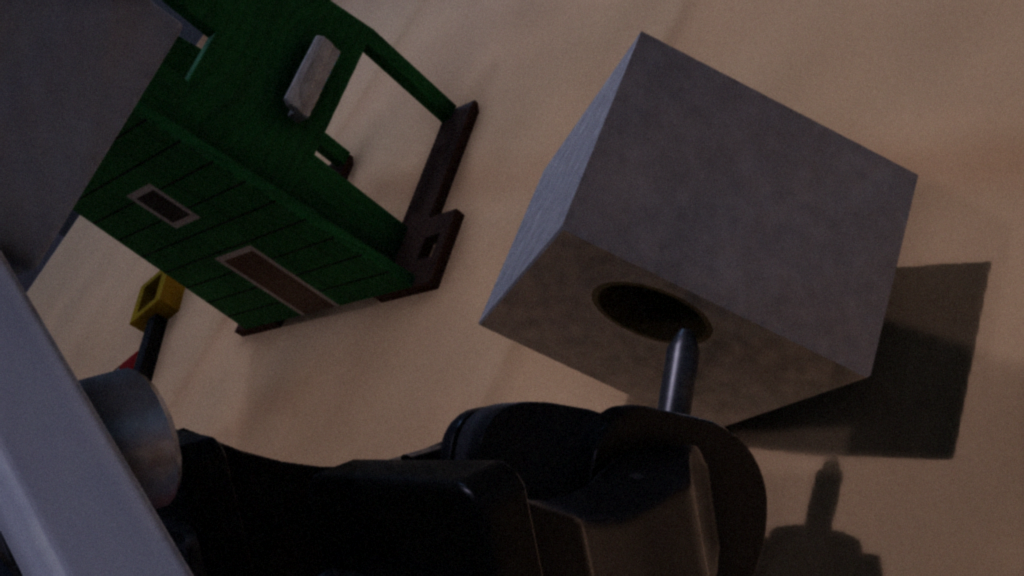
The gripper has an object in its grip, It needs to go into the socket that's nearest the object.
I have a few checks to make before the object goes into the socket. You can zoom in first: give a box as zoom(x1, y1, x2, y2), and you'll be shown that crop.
zoom(480, 130, 830, 480)
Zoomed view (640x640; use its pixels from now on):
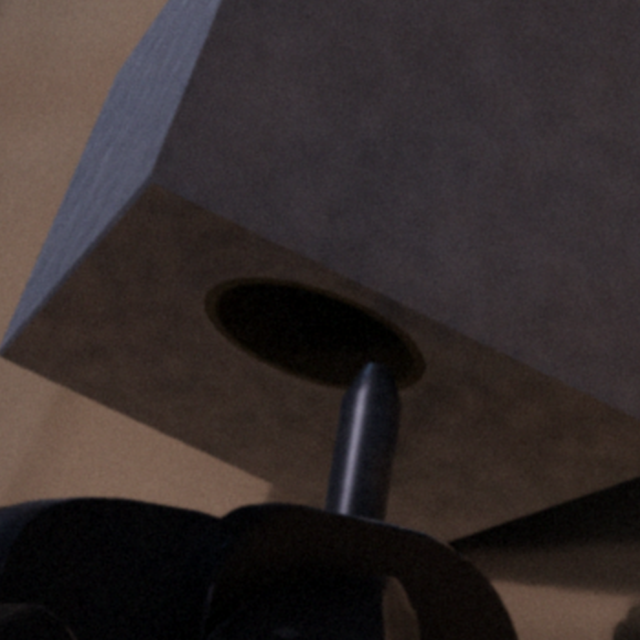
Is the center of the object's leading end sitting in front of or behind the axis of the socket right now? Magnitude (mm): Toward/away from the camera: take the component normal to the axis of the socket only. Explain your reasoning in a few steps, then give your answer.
Leading end at (378, 364), socket at (312, 337)
Gap along the axis ≈ 1.5 mm
Pushed straight in, it lands at (382, 351)
Its miss has a component of 8.3 px toward the viewer
Scale that way ≈ 3.96 px/mm
Offset = 8.3 / 3.96 = 2.1 mm
So: In front, 2.1 mm
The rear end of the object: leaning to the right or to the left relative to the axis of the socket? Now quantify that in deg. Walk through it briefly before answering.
Leading end at (378, 364)
10 mm back along its center line: (363, 460)
If it were straight, that would be at (349, 453)
The difference has a component of 16.0 px to the right
At about 10.3 px/mm, that's 16.0 / 10.3 = 1.6 mm
Its rear end leans asin(1.6 / 10) = 9° that way, so its leading end points to the left
So: Right, 9 degrees
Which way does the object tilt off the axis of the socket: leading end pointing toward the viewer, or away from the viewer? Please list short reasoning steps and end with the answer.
If it were straight, the object would be seen about 66° from end-on
It's seen about 74° from end-on
Its rear end leans 74 - 66 = 8° away from the viewer, so its leading end points toward the viewer
So: Toward
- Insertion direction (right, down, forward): [0.36, -0.85, 0.38]
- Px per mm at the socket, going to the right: 9.8
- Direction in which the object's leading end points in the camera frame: [0.20, -0.94, 0.28]
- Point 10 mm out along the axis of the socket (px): (282, 423)
